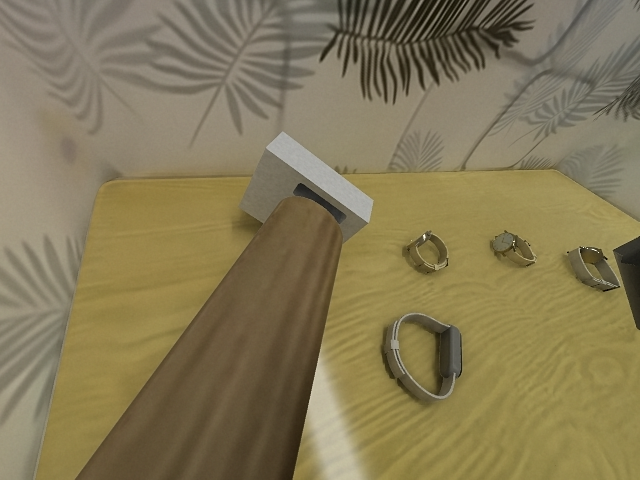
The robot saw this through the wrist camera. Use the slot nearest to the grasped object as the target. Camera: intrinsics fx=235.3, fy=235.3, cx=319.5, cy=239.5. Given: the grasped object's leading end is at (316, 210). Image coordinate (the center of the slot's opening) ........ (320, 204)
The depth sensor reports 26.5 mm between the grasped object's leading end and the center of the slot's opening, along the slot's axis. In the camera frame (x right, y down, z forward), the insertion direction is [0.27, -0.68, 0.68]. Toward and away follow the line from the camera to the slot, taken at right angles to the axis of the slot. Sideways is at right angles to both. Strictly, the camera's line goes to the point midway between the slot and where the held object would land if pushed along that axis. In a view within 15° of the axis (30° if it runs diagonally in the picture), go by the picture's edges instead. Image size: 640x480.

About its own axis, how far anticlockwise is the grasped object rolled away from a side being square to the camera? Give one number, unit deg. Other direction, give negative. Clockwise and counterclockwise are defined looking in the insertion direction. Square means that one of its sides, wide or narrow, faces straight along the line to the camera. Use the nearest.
-12
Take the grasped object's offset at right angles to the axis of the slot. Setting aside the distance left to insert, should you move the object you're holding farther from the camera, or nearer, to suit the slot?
Farther
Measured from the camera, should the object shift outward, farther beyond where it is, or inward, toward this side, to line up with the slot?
Outward
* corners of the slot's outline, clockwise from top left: (299, 181), (348, 216), (338, 225), (291, 193)
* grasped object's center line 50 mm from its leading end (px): (297, 252)
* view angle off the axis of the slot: 39°
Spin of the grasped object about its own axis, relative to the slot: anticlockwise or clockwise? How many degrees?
anticlockwise, 2°
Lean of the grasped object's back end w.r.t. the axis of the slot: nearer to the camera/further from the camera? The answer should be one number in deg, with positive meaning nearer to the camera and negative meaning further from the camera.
9
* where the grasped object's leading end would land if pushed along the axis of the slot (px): (325, 191)
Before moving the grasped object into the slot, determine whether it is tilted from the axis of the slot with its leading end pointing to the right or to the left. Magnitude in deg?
left, 1°
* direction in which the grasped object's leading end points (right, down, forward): [0.20, -0.58, 0.79]
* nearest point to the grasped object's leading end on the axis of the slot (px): (311, 223)
